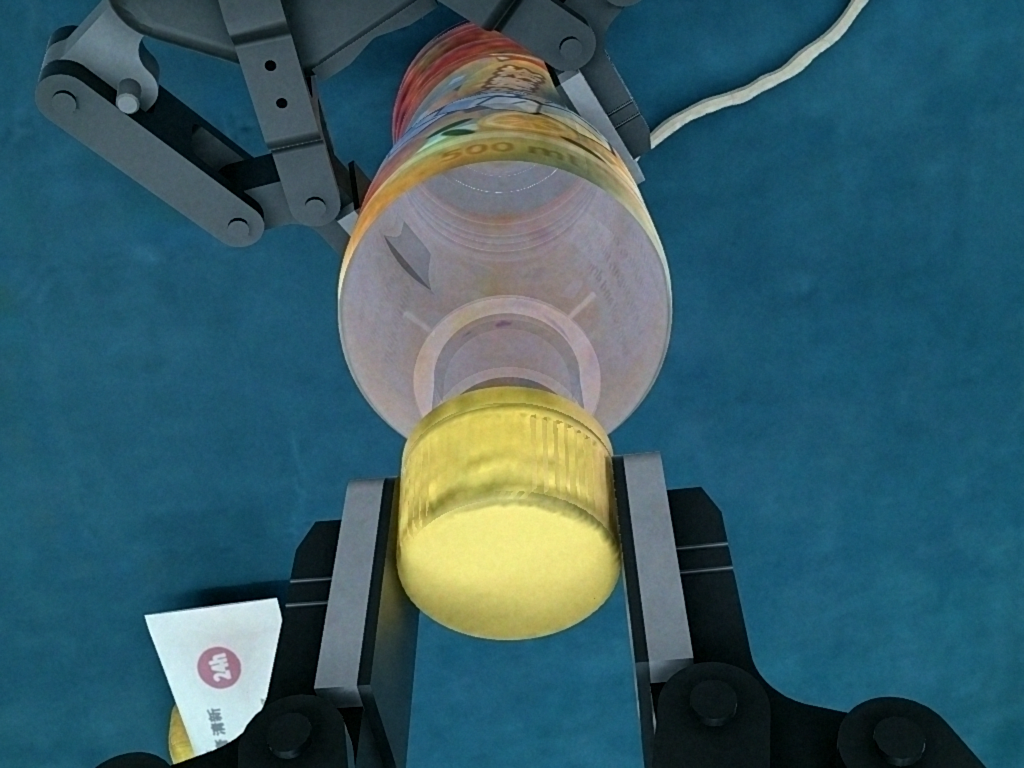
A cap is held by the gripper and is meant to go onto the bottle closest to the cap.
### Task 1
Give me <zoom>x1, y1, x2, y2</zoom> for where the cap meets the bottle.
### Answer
<zoom>260, 200, 710, 650</zoom>
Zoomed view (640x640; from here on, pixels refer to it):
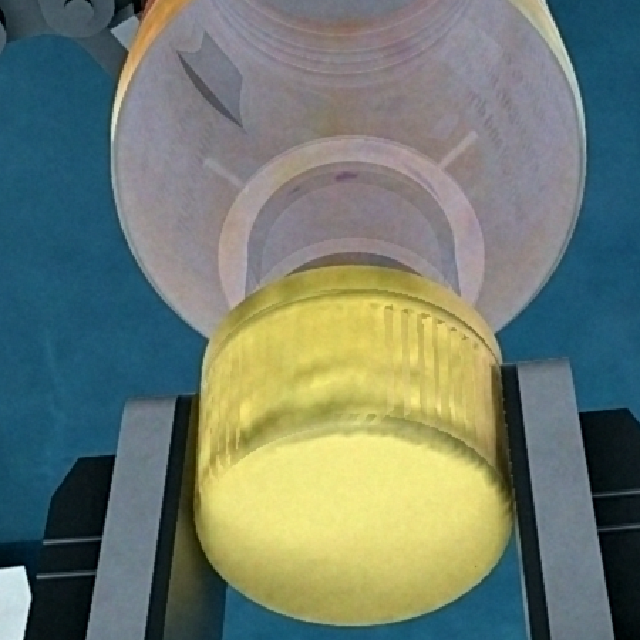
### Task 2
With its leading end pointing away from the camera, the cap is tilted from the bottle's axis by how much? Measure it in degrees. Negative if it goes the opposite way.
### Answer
-14
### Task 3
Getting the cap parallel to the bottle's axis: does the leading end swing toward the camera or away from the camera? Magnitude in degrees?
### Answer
away, 14 deg
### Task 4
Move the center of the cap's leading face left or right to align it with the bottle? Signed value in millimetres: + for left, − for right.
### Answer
-0.1
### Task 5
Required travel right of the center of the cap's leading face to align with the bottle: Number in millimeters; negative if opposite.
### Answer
0.1
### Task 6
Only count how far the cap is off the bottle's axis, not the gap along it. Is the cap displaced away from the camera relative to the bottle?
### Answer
No
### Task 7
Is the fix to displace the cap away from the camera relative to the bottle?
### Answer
Yes
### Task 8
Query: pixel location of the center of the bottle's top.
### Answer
(353, 339)
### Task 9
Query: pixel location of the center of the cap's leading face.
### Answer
(352, 379)
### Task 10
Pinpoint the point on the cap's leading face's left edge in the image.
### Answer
(202, 381)
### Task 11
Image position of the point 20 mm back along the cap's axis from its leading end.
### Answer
(354, 530)
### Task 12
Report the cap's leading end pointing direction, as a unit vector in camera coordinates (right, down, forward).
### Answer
[-0.01, -0.64, 0.76]
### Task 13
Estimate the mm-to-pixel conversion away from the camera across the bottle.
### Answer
7.9
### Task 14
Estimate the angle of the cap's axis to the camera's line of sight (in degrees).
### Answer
44 deg
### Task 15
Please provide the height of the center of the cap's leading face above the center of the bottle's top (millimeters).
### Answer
16.7 mm
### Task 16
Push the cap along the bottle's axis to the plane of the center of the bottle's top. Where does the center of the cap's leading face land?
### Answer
(352, 304)
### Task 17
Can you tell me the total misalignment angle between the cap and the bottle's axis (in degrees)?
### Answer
14 deg
